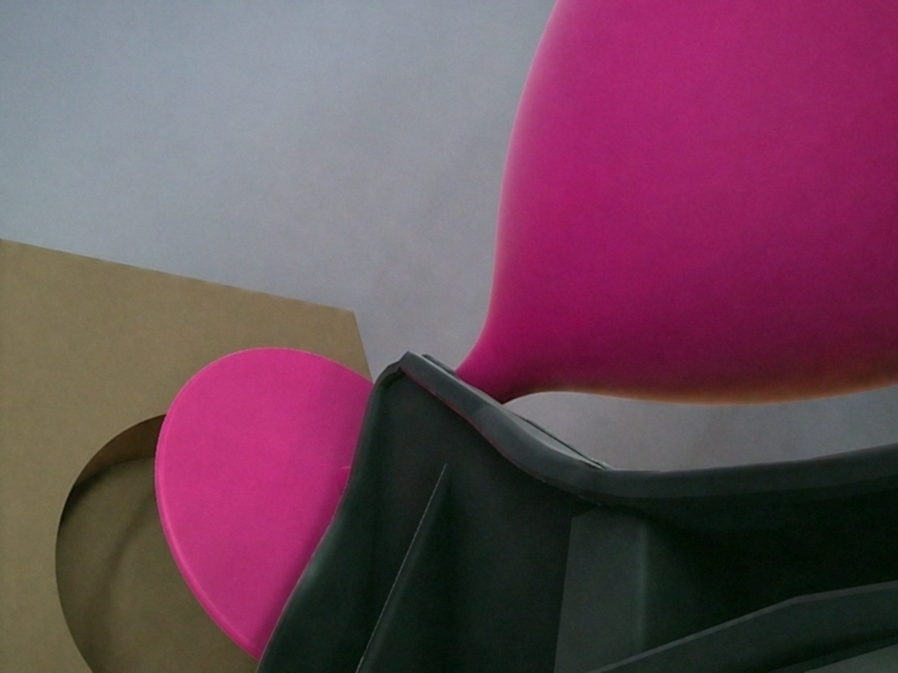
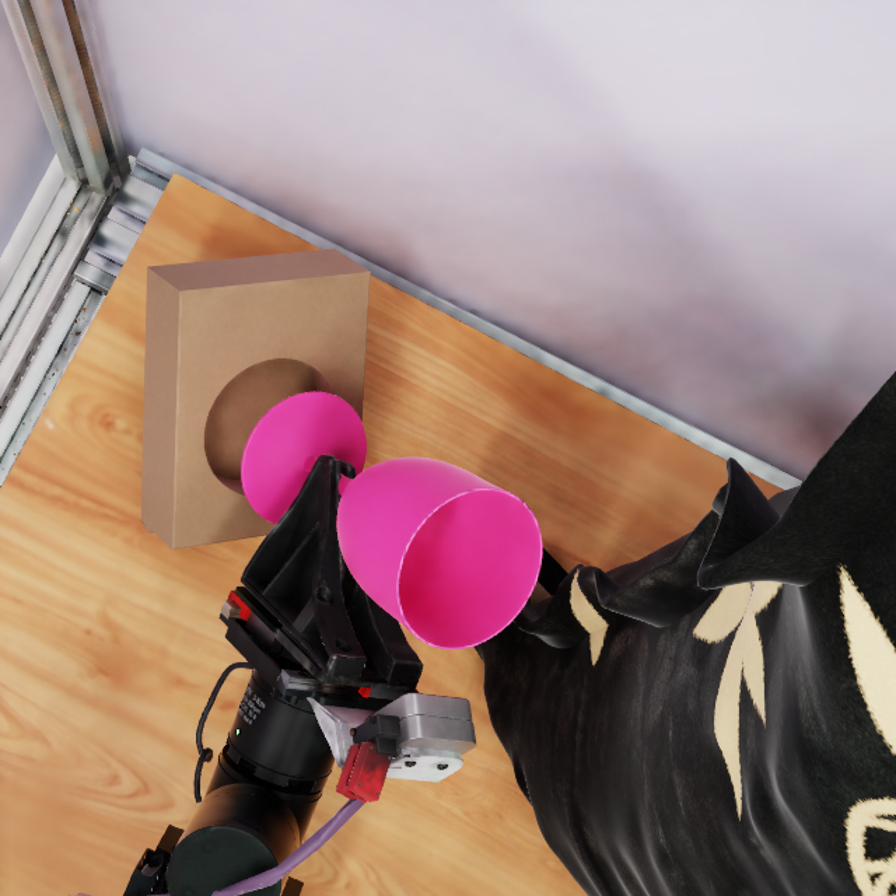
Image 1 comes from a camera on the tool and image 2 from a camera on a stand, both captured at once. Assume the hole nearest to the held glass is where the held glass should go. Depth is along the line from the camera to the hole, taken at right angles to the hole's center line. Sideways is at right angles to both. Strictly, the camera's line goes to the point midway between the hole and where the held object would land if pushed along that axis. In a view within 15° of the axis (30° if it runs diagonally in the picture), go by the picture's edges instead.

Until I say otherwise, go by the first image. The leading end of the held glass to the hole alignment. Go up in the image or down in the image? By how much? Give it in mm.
Up, 3.7 mm
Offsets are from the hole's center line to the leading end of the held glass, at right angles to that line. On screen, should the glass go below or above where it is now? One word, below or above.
above
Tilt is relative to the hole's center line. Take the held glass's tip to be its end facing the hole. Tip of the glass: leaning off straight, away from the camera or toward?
Toward
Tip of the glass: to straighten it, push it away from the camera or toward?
Away
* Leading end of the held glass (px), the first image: x=331, y=506
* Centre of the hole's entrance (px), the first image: x=238, y=561
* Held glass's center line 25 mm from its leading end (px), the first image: x=406, y=444
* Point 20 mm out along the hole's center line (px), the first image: x=281, y=524
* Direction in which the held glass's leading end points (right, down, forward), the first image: [-0.64, 0.57, 0.52]
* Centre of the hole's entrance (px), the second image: x=271, y=428
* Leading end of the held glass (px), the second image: x=303, y=458
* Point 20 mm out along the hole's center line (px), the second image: x=287, y=441
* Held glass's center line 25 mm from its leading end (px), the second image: x=326, y=474
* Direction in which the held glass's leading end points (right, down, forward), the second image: [-0.53, -0.31, 0.79]
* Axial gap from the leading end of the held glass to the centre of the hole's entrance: 37.2 mm
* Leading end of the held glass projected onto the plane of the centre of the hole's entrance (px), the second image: x=273, y=434
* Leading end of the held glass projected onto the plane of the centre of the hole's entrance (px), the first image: x=245, y=576
